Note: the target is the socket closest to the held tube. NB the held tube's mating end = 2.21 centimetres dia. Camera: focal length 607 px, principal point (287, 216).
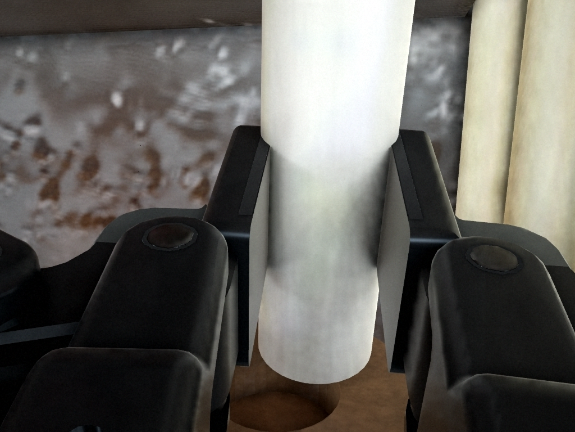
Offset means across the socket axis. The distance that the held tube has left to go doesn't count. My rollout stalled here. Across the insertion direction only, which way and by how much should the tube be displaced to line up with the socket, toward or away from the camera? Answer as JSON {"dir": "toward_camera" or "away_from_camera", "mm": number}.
{"dir": "away_from_camera", "mm": 3.2}
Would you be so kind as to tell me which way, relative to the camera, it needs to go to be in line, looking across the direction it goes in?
Away from the camera
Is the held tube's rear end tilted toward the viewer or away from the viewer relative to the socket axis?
toward
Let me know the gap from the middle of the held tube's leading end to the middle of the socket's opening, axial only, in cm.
1.27 cm
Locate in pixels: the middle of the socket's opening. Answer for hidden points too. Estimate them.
(275, 387)
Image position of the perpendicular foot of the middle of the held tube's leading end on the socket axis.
(277, 335)
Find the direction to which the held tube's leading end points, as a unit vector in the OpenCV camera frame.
[-0.03, 0.88, 0.47]
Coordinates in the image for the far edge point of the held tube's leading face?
(314, 311)
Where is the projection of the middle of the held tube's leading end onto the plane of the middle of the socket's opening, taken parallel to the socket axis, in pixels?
(311, 398)
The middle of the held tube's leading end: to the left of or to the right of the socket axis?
right
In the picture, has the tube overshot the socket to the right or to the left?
It has overshot to the right.
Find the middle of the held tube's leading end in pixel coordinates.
(314, 345)
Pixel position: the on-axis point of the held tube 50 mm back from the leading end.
(331, 98)
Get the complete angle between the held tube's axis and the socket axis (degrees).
7°
